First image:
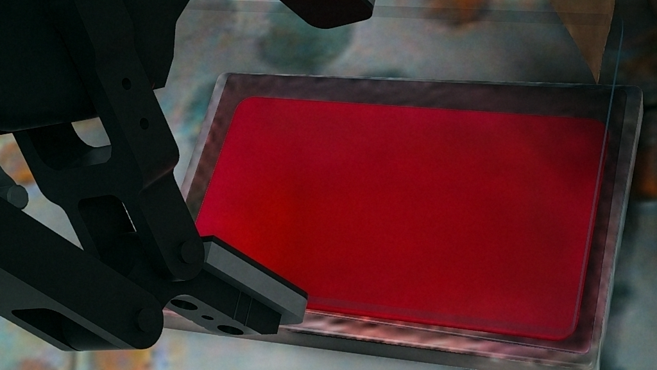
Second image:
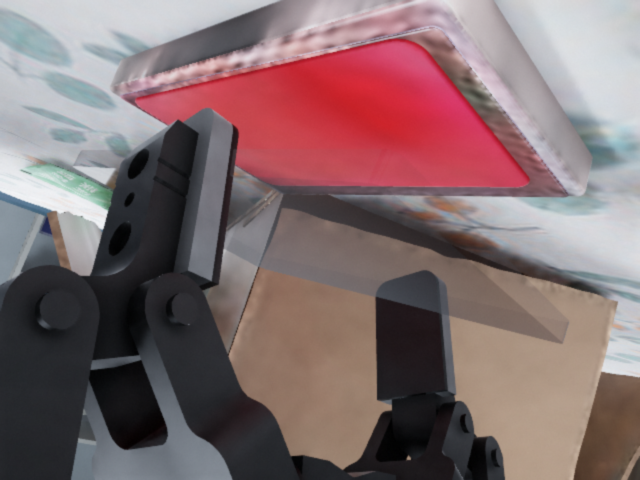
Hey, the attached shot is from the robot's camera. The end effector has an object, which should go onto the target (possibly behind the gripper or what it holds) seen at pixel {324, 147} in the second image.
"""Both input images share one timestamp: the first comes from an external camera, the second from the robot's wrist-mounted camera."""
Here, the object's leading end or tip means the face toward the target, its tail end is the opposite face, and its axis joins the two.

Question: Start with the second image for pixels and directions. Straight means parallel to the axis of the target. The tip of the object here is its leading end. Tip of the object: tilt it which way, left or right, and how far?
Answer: 5° to the left
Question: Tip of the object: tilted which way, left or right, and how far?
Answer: 5° to the right
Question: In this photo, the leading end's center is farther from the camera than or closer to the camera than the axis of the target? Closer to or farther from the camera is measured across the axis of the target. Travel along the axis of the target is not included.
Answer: Closer
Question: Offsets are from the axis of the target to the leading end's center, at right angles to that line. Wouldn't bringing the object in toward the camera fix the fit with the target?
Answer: No
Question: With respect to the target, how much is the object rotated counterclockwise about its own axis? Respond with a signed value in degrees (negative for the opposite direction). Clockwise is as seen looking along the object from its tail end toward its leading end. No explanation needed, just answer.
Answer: 1
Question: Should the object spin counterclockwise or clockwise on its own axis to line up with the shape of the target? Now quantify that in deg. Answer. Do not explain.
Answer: 1 degree clockwise
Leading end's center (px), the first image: [352, 150]
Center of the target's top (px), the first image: [389, 191]
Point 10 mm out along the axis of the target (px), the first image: [381, 173]
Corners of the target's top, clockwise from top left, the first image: [229, 62], [629, 89], [588, 353], [151, 293]
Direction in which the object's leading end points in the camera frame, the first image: [0.21, 0.43, 0.88]
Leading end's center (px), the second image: [297, 228]
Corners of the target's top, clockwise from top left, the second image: [116, 99], [432, 25], [575, 205], [281, 195]
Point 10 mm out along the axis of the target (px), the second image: [314, 178]
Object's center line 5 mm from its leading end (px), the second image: [290, 244]
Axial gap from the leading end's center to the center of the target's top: 27.1 mm
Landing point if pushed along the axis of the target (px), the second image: [325, 141]
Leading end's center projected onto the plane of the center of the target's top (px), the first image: [374, 201]
